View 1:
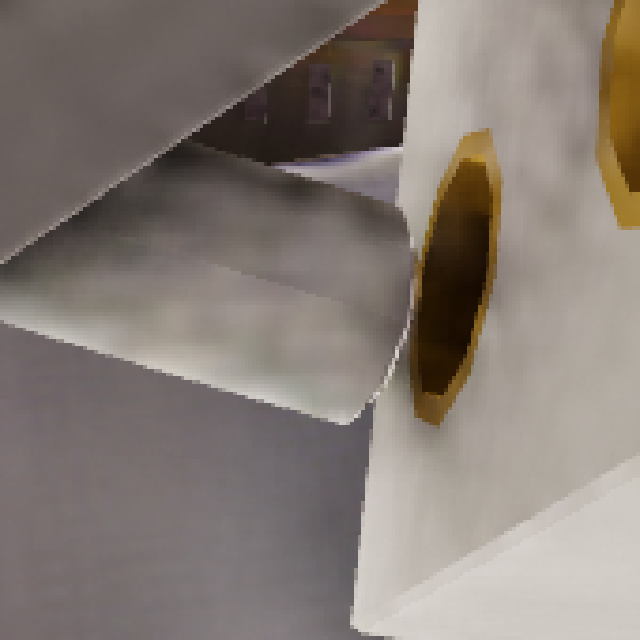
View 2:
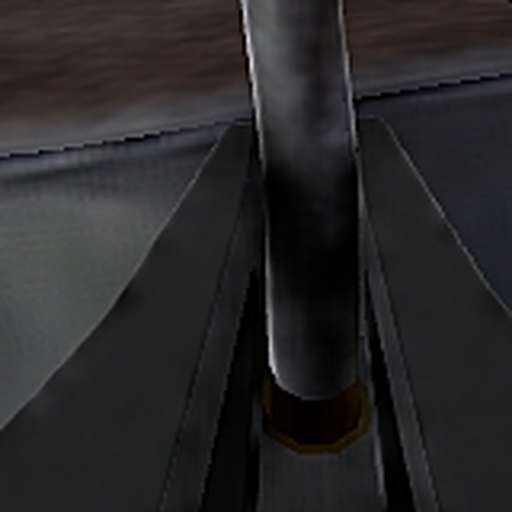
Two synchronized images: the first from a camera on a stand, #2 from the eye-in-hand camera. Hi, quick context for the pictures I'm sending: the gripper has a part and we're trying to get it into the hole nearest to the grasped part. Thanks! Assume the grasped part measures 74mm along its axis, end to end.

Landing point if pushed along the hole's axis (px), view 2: (314, 381)
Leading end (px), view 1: (371, 314)
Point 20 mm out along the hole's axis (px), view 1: (42, 191)
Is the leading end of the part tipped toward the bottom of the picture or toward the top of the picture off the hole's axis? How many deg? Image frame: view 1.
5° down
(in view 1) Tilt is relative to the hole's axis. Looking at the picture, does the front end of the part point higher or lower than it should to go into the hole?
lower
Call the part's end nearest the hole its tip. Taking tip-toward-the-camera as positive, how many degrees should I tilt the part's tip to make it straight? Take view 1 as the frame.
9 degrees
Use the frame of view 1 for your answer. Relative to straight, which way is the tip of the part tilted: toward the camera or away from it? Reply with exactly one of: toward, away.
away
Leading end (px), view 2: (315, 363)
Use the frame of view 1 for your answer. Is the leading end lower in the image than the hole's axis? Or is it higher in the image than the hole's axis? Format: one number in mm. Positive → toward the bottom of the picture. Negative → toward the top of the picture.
+2.7
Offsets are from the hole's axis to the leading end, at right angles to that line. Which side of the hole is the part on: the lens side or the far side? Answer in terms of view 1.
the far side
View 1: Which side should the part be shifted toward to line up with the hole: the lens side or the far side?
the lens side
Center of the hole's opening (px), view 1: (452, 274)
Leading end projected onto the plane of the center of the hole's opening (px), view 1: (430, 326)
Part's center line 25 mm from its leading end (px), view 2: (309, 234)
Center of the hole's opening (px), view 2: (313, 403)
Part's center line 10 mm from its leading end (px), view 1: (184, 259)
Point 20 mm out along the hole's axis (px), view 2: (321, 282)
